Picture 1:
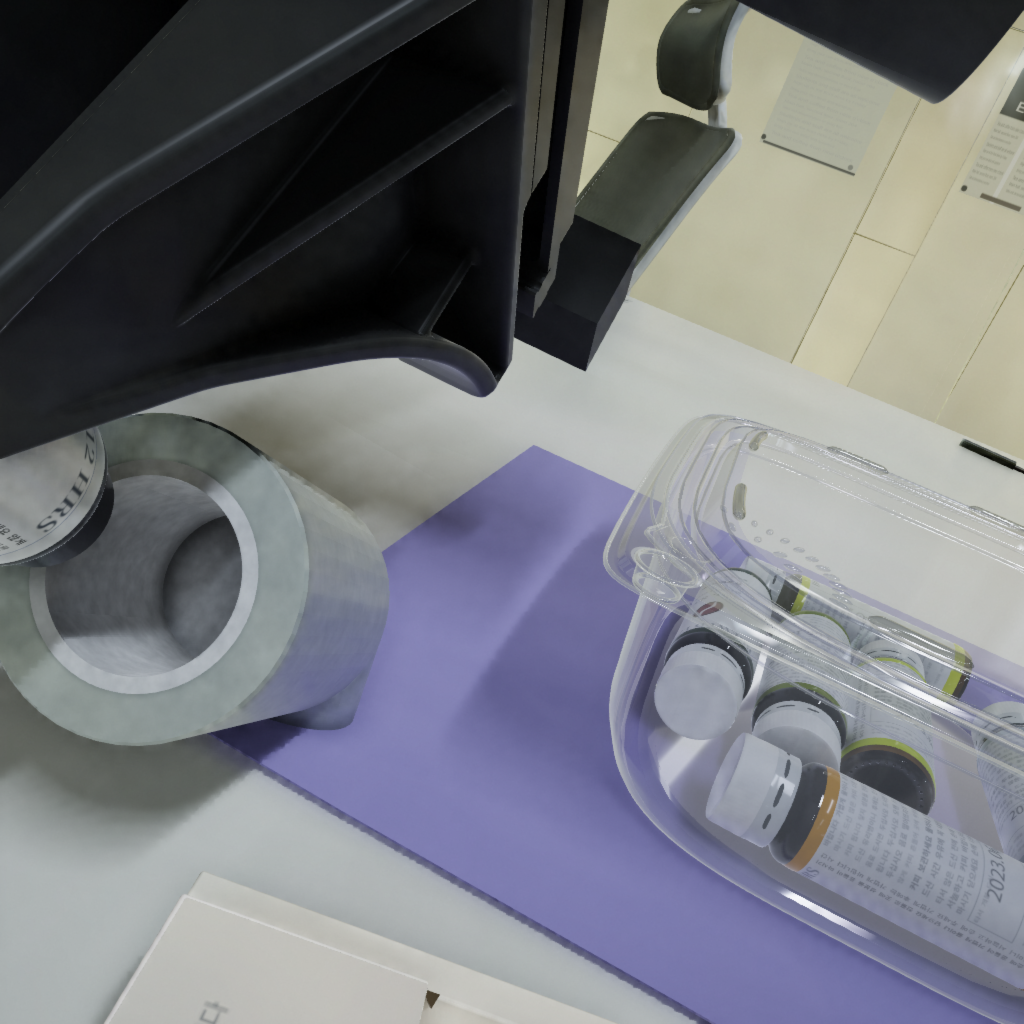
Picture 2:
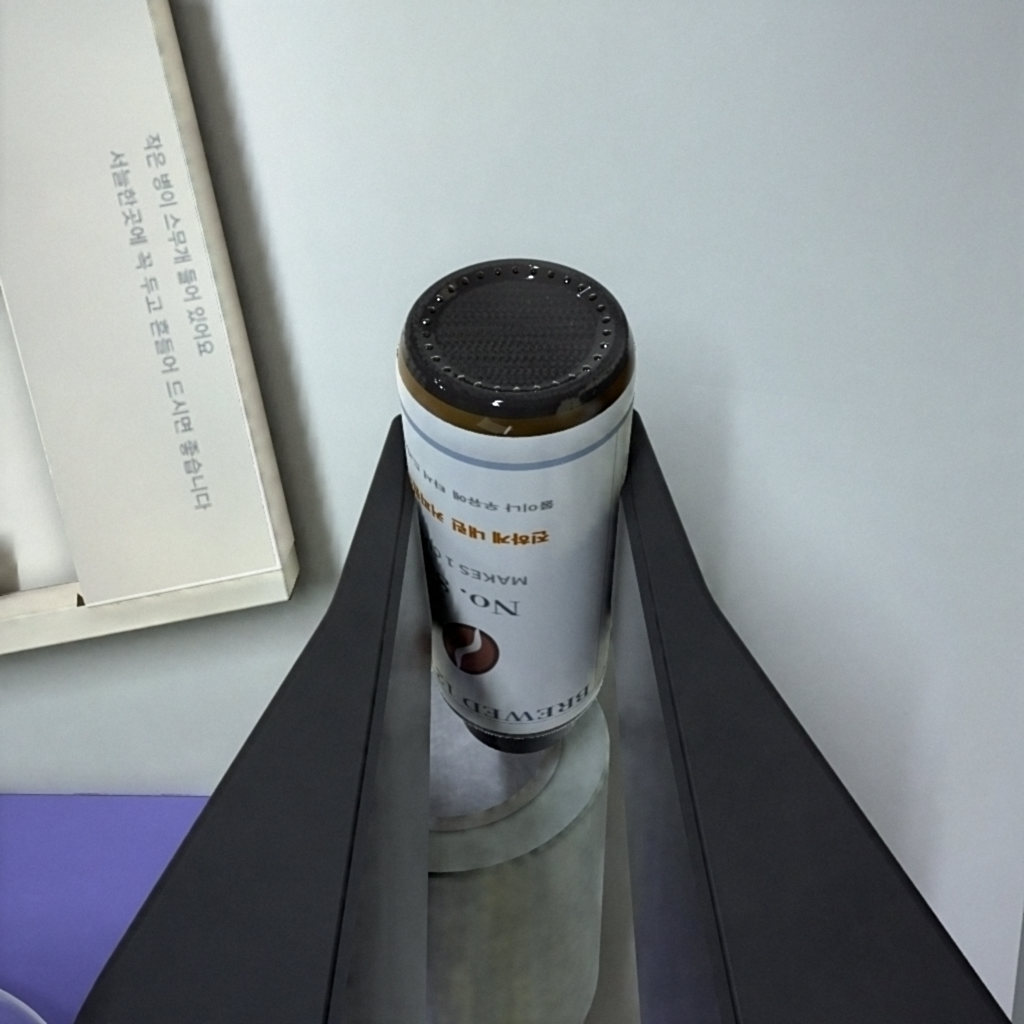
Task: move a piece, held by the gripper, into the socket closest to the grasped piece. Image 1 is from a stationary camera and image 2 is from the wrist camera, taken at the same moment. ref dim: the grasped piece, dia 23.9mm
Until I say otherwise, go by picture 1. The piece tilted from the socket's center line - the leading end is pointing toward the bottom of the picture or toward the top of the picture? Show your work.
Leading end at x=46, y=504
10 mm back along its center line: x=10, y=475
If it were straight, that would be at x=0, y=491
The difference has a component of 17.9 px toward the top of the picture
At about 8.14 px/mm, that's 17.9 / 8.14 = 2.2 mm
Its rear end leans asin(2.2 / 10) = 13° that way, so its leading end points toward the bottom of the picture
=> down
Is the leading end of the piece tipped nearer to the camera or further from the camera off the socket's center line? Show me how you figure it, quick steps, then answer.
Leading end at x=46, y=504
10 mm back along its center line: x=10, y=475
If it were straight, that would be at x=0, y=491
The difference has a component of 3.9 px nearer to the camera
At about 7.65 px/mm, that's 3.9 / 7.65 = 0.5 mm
Its rear end leans asin(0.5 / 10) = 3° that way, so its leading end points further from the camera
=> further
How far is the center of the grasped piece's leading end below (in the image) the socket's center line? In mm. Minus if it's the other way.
-6.5
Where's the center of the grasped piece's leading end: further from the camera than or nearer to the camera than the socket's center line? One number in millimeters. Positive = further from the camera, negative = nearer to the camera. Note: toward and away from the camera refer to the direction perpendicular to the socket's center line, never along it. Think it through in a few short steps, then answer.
Picture 1: leading end at x=46, y=504, socket at x=143, y=574
Picture 2: leading end at x=519, y=698, socket at x=449, y=737
Let g be the gap along the axis, d the offset away from picture 1's camera, and s the offset downward in picture 1
s ≈ -6.5 mm
In picture 1 it looks 13.7 mm out along the axis: 0.44 g + 0.9 d + 0.05 s = 13.7
In picture 2 it looks 4.6 mm out along the axis: 0.66 g + 0.12 d + 0.74 s = 4.6
Solving: g = 12.5 mm, d = 9.5 mm
=> +9.5
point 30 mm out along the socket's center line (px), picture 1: x=19, y=553
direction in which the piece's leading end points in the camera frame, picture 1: [-0.04, 0.35, 0.94]
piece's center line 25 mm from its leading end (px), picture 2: x=518, y=597
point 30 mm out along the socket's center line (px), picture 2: x=438, y=590
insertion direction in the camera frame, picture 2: [0.02, 0.80, 0.61]
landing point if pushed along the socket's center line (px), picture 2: x=520, y=756
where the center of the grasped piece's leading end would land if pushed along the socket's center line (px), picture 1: x=95, y=517
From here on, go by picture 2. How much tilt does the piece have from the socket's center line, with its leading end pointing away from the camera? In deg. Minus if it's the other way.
+13
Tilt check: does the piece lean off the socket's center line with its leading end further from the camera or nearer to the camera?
further
